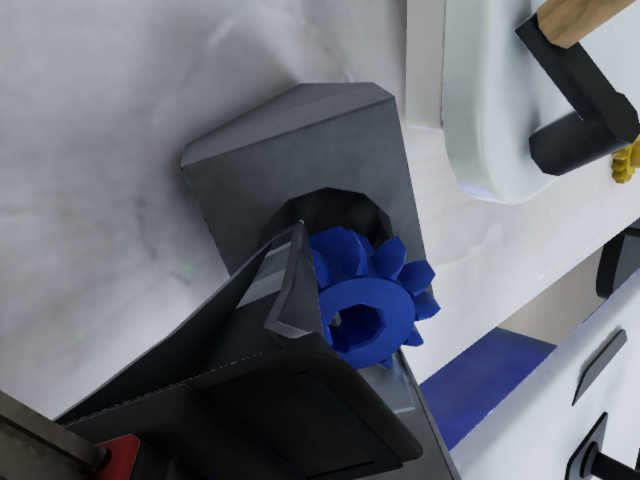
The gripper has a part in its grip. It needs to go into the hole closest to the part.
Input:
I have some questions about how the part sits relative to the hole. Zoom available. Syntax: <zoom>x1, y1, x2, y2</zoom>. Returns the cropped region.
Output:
<zoom>190, 30, 490, 330</zoom>
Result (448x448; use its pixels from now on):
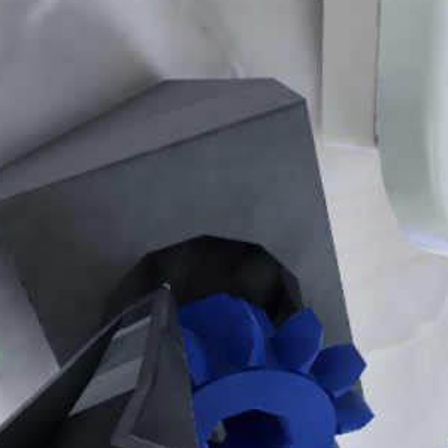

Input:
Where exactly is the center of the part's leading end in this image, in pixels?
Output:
(211, 348)

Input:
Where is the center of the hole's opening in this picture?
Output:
(204, 335)

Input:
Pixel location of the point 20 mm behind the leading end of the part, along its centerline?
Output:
(234, 408)

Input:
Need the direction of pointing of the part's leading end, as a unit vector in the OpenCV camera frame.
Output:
[-0.20, -0.54, 0.82]

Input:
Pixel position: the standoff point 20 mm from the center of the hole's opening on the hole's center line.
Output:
(224, 386)

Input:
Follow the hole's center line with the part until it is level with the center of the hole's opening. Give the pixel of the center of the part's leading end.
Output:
(209, 343)

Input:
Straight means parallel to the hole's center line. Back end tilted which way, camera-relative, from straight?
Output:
Away from the camera.

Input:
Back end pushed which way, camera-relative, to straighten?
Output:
Toward the camera.

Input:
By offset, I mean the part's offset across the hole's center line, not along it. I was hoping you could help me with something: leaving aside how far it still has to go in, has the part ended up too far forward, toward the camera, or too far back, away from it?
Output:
back

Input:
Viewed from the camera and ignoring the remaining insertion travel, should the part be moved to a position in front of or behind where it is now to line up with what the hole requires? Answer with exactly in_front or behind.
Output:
in_front

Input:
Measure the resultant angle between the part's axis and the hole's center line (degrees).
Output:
5°
